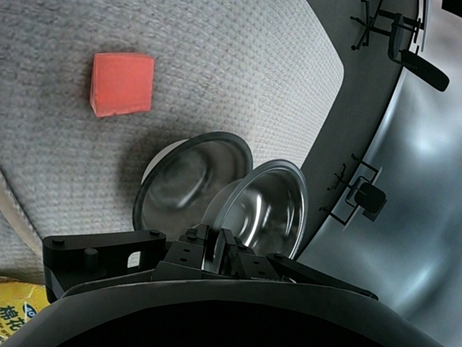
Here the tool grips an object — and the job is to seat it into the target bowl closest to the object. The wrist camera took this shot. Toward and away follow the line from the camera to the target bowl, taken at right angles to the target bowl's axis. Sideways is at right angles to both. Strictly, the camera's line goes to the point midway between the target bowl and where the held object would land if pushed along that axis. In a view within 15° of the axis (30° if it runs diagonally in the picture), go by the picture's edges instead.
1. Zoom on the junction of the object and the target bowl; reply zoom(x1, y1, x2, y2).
zoom(80, 40, 300, 260)
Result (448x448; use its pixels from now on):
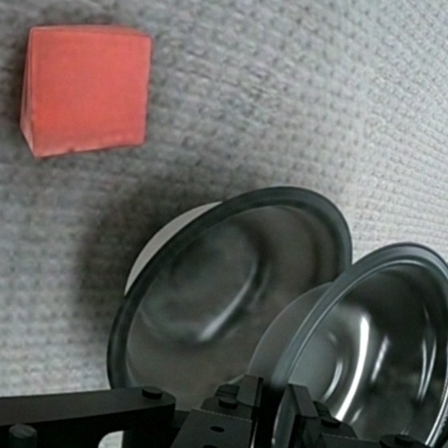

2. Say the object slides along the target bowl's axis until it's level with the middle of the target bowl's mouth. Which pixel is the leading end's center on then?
x=274, y=338

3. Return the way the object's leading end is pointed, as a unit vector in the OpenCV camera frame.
[-0.68, -0.18, 0.71]

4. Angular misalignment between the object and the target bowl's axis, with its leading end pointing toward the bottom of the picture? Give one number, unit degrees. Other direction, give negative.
13

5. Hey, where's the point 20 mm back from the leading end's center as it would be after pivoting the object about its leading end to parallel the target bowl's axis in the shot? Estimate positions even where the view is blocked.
x=338, y=399

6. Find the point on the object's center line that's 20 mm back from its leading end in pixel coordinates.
x=340, y=386

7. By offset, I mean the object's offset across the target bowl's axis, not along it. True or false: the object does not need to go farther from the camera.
True

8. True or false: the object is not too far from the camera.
False

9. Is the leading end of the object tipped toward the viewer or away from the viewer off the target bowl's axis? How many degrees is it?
16° away

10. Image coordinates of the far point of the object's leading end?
x=344, y=399

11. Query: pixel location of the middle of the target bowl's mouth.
x=246, y=325

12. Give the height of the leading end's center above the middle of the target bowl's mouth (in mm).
26
